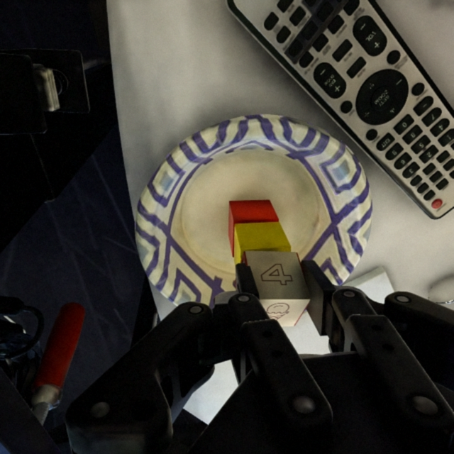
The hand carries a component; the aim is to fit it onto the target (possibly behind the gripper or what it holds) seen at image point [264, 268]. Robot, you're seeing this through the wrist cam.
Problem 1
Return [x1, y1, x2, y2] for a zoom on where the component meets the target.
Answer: [180, 200, 330, 350]
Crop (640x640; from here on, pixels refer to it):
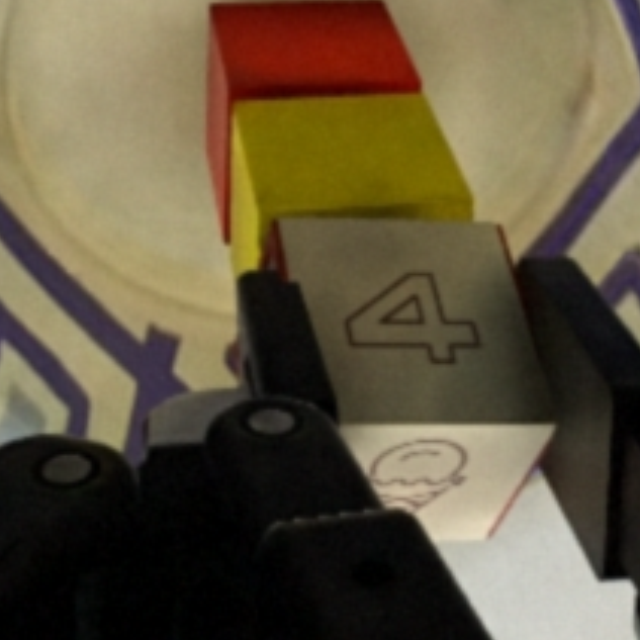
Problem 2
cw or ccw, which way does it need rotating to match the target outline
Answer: ccw
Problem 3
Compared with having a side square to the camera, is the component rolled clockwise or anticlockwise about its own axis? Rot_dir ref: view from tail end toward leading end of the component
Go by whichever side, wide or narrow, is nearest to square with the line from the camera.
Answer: clockwise
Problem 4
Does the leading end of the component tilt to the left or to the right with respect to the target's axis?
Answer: right
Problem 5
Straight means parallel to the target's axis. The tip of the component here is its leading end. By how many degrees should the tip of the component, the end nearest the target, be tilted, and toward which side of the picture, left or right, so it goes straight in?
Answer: 4° to the left
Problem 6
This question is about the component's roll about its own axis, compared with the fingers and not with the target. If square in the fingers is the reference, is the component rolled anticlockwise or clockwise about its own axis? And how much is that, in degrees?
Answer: clockwise, 8 degrees
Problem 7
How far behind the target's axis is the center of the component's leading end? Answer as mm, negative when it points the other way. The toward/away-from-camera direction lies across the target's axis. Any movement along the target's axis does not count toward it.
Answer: -6.2
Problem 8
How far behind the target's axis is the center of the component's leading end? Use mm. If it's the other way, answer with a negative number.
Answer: -6.2
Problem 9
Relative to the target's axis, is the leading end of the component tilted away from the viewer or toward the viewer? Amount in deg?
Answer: toward, 15 degrees
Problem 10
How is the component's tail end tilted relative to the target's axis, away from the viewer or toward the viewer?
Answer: away
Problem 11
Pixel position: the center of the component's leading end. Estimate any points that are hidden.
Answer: (361, 285)
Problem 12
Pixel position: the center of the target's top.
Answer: (362, 294)
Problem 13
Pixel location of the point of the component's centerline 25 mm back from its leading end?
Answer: (398, 457)
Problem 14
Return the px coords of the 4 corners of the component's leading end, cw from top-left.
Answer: (270, 215), (500, 220), (439, 347), (232, 345)
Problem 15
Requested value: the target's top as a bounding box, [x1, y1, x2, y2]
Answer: [254, 199, 477, 383]
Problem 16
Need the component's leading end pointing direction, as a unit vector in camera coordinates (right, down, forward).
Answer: [-0.10, -0.73, 0.68]
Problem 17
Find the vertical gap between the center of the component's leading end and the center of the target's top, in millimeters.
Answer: 5.6 mm
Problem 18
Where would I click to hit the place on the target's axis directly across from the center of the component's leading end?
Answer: (370, 320)
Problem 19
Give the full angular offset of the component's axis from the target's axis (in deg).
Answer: 16 degrees
